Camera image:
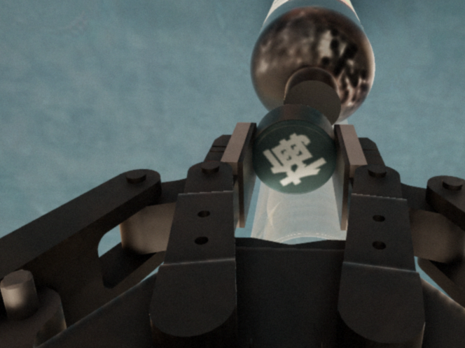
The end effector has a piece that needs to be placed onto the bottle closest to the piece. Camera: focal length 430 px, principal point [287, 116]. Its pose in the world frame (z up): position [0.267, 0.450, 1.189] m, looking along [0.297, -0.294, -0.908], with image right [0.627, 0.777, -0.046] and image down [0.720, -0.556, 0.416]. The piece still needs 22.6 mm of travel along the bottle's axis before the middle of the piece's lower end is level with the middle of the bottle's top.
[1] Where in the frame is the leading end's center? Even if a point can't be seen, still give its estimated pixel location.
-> [294, 140]
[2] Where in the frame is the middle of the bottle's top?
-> [312, 107]
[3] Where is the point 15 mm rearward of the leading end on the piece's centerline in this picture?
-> [294, 160]
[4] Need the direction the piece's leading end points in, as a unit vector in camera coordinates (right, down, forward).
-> [0.03, -0.42, 0.91]
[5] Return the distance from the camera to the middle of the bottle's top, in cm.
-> 18.0 cm
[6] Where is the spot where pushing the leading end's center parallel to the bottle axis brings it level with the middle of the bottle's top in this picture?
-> [296, 115]
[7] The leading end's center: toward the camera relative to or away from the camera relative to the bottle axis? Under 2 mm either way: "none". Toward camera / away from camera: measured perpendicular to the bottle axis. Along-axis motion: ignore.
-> Away
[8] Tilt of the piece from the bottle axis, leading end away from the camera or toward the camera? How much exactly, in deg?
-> 0°
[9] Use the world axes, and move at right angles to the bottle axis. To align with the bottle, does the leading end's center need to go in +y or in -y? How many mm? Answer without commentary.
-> +y, 7.3 mm
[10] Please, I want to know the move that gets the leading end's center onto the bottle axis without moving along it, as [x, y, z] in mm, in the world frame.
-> [1.2, 7.3, 0.0]
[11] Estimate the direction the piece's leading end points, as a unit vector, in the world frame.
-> [-0.01, -0.01, -1.00]
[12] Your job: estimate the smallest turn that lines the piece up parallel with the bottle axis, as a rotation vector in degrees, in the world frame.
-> [0, -1, 0]
